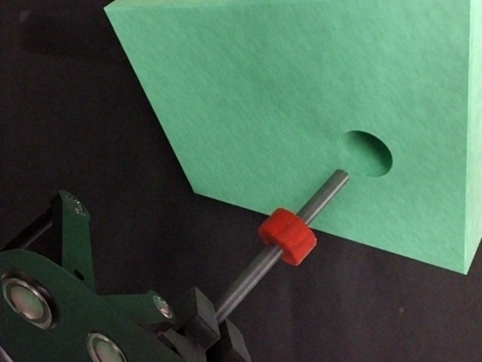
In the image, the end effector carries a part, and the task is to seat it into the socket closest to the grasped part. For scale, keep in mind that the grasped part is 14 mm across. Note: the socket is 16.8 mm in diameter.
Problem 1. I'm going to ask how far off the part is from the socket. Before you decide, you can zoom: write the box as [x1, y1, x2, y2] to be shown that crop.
[150, 80, 390, 320]
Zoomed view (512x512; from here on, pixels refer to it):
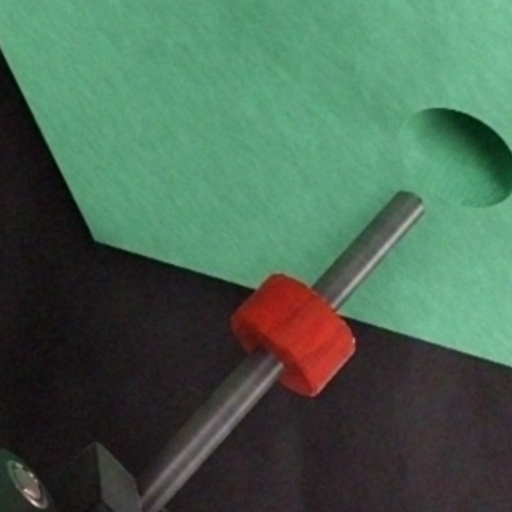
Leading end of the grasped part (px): x=414, y=198
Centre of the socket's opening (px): x=455, y=159
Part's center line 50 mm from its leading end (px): x=153, y=488
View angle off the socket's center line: 47.6°
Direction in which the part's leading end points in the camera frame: [0.68, -0.68, 0.29]
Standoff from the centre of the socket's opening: 7.6 mm
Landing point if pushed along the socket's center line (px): x=439, y=162
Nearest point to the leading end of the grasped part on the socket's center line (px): x=430, y=196
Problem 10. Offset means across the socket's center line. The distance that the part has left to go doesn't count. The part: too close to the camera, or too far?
Too far
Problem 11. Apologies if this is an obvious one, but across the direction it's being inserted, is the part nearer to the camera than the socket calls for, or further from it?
further
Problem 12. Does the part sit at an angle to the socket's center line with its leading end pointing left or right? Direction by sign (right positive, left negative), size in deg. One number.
6.7
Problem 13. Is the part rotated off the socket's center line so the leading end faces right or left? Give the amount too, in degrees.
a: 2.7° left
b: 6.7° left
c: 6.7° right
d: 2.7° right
c
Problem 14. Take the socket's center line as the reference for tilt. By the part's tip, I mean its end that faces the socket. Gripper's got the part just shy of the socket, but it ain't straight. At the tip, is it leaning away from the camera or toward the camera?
Toward
